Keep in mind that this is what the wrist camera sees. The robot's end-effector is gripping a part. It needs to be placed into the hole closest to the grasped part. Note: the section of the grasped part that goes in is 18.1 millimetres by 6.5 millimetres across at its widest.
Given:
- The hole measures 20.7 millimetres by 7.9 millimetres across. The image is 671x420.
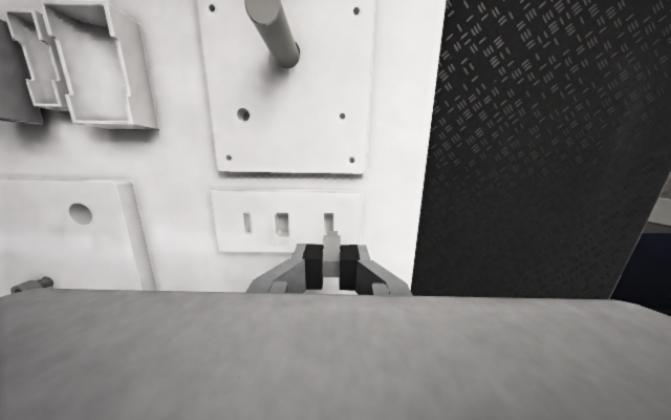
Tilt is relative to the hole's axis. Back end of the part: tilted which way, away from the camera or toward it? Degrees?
Away from the camera, 5°

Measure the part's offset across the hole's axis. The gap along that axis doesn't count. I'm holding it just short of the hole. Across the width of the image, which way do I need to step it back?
To the left.

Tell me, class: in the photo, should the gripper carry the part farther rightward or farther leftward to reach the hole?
It should carry it farther leftward.

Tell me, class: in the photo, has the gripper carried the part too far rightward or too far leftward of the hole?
It has carried it too far rightward.
